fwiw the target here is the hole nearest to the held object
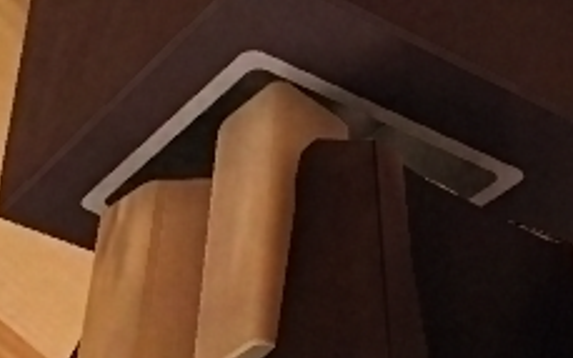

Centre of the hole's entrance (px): (295, 191)
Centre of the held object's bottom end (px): (291, 215)
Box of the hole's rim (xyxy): [96, 64, 504, 291]
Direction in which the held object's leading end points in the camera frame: [0.06, -0.75, 0.66]
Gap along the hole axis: 2.8 mm
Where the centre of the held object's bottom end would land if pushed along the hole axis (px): (292, 188)

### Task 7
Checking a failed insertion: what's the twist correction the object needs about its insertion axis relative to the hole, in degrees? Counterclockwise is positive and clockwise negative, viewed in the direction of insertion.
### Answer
6°

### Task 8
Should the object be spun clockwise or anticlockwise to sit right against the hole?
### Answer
anticlockwise

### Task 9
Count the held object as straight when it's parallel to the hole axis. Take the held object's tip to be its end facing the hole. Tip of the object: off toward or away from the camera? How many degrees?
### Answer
Away, 7°

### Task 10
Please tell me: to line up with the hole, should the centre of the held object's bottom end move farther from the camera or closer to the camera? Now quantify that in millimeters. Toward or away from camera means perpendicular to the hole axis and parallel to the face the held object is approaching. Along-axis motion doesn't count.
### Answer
Farther, 0.4 mm

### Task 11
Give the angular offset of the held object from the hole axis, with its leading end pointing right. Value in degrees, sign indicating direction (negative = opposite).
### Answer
1
